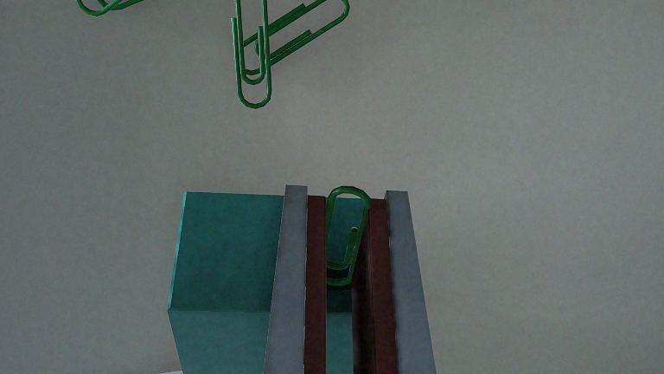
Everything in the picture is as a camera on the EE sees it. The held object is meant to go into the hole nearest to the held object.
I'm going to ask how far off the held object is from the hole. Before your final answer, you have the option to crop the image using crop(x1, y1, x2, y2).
crop(250, 160, 400, 310)
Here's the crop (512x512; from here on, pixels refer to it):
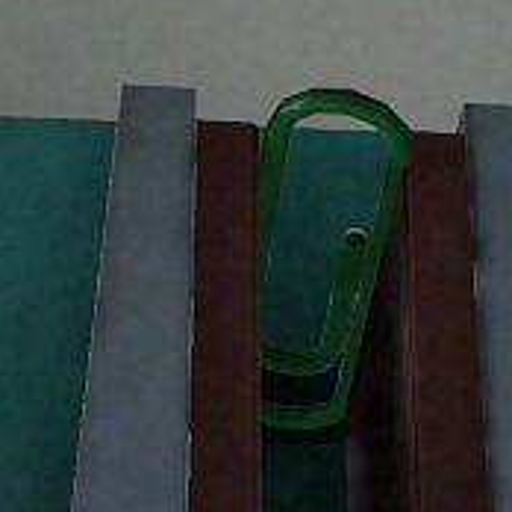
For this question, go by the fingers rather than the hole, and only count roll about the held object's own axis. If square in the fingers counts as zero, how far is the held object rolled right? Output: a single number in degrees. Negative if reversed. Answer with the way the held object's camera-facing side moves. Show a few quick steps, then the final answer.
Across its leading end, its midline runs from (222, 410) to (328, 432)
Square in the fingers, that would run from (221, 419) to (328, 423)
So it's rolled about 11° left
Answer: -11
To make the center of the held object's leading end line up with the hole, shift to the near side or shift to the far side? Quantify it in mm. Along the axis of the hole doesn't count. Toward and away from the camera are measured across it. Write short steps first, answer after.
Leading end at (275, 421), hole at (271, 403)
Gap along the axis ≈ 1.1 mm
Pushed straight in, it lands at (273, 431)
Its miss has a component of 27.3 px to the near side
Scale that way ≈ 15.79 px/mm
Offset = 27.3 / 15.79 = 1.7 mm
Answer: far side, 1.7 mm
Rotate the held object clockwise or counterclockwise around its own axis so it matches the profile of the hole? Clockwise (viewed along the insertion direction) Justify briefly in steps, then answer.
Across its leading end, its midline runs from (222, 410) to (328, 432)
Matched to the hole, that would run from (221, 419) to (328, 423)
So it's rolled about 12° clockwise
Answer: counterclockwise
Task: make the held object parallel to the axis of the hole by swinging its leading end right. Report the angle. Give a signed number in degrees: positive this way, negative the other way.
0
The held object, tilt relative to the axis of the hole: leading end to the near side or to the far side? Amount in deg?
near side, 1 degree
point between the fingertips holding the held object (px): (305, 253)
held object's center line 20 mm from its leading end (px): (313, 217)
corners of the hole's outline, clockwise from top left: (166, 361), (375, 367), (378, 446), (165, 440)
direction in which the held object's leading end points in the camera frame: [-0.10, 0.61, 0.79]
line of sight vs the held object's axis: 30 degrees
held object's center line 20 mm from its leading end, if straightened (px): (309, 224)
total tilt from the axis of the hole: 1 degree
